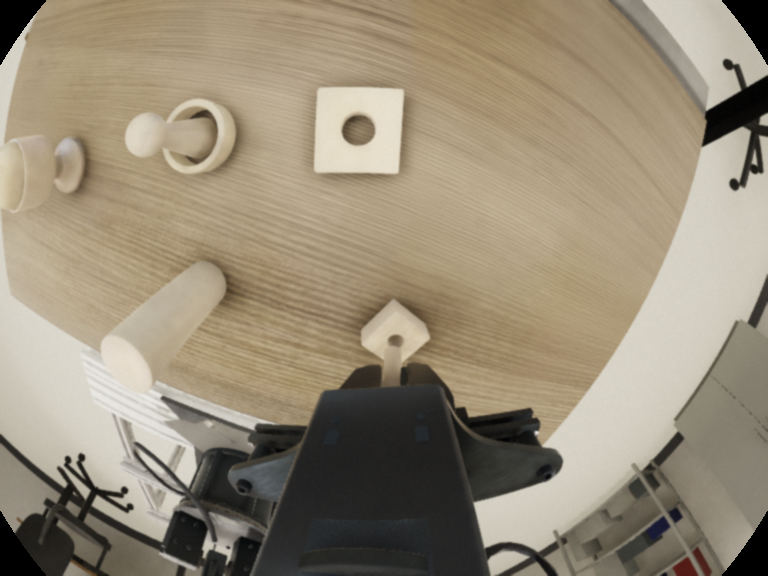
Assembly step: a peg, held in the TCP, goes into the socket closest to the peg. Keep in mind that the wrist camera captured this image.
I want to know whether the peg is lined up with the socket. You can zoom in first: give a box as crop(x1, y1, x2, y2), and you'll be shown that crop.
crop(330, 280, 440, 390)
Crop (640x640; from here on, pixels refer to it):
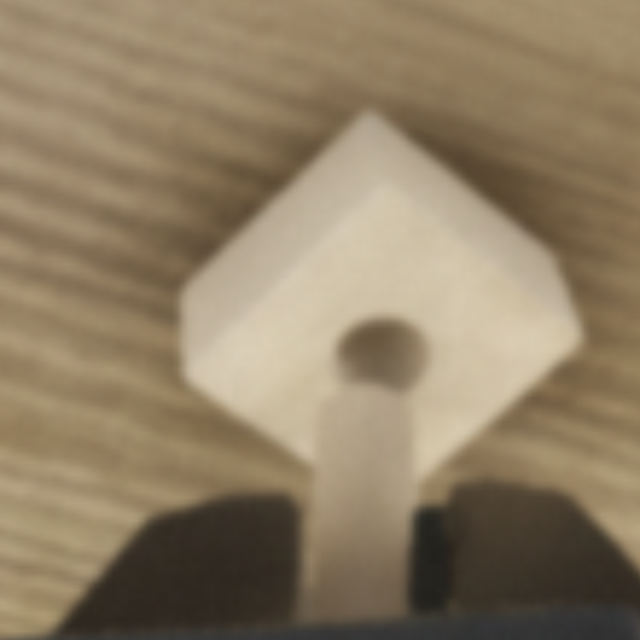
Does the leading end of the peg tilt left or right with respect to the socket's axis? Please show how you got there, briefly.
Leading end at (364, 419)
20 mm back along its center line: (366, 560)
If it were straight, that would be at (388, 559)
The difference has a component of 21.8 px left
At about 12.31 px/mm, that's 21.8 / 12.31 = 1.8 mm
Its back end leans asin(1.8 / 20) = 5° that way, so its leading end points right
Answer: Right
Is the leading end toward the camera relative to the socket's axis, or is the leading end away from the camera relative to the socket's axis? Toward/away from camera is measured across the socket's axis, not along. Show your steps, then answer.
Leading end at (364, 419), socket at (382, 360)
Gap along the axis ≈ 19.2 mm
Pushed straight in, it lands at (344, 308)
Its miss has a component of 58.4 px toward the camera
Scale that way ≈ 8.26 px/mm
Offset = 58.4 / 8.26 = 7.1 mm
Answer: Toward
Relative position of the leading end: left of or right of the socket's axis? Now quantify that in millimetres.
2.7 mm left
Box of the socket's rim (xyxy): [334, 320, 429, 400]
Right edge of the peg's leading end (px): (412, 412)
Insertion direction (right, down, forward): [-0.08, -0.40, 0.92]
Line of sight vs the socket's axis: 34 degrees
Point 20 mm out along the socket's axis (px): (405, 478)
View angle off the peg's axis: 36 degrees
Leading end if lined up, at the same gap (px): (404, 473)
